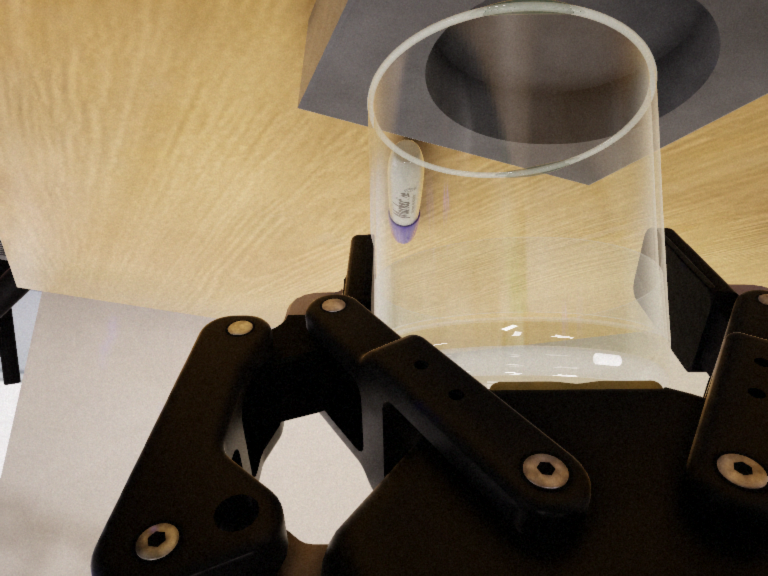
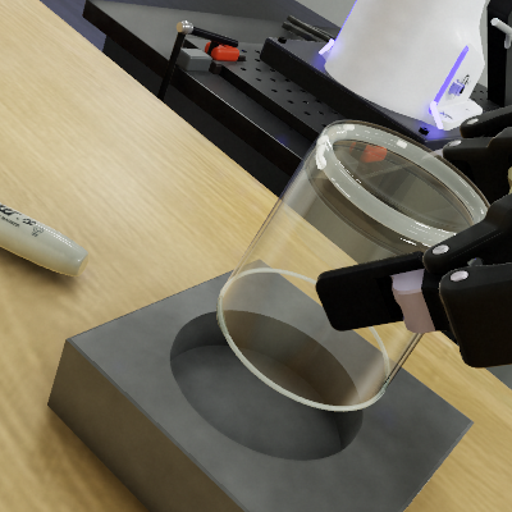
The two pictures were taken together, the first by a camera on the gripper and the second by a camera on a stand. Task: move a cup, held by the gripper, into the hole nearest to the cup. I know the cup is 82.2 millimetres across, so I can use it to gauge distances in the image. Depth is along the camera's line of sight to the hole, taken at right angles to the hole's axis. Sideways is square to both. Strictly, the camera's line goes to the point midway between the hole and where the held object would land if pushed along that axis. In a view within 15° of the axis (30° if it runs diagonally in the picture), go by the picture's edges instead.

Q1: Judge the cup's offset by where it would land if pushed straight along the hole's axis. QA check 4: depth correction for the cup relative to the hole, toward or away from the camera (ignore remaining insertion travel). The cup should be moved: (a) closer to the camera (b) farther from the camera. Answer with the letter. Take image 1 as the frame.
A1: b
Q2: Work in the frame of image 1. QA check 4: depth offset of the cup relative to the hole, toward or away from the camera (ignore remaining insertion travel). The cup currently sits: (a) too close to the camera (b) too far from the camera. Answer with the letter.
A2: a
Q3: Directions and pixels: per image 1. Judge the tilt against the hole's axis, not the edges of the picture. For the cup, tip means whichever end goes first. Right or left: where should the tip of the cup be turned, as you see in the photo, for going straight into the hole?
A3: right
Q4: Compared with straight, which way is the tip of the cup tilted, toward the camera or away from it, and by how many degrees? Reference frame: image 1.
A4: Away from the camera, 3°
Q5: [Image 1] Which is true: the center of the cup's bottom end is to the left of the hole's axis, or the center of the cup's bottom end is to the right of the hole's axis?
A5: left
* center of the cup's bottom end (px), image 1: (506, 104)
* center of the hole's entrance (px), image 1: (563, 78)
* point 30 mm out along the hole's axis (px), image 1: (563, 166)
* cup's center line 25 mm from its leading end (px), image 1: (509, 179)
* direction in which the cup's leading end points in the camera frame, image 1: [0.03, -0.95, 0.30]
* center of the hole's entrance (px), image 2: (268, 378)
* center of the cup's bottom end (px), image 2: (303, 336)
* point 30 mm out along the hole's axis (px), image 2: (295, 325)
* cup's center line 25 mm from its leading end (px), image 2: (330, 296)
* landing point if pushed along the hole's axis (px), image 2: (291, 360)
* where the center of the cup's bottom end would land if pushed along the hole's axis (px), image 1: (507, 62)
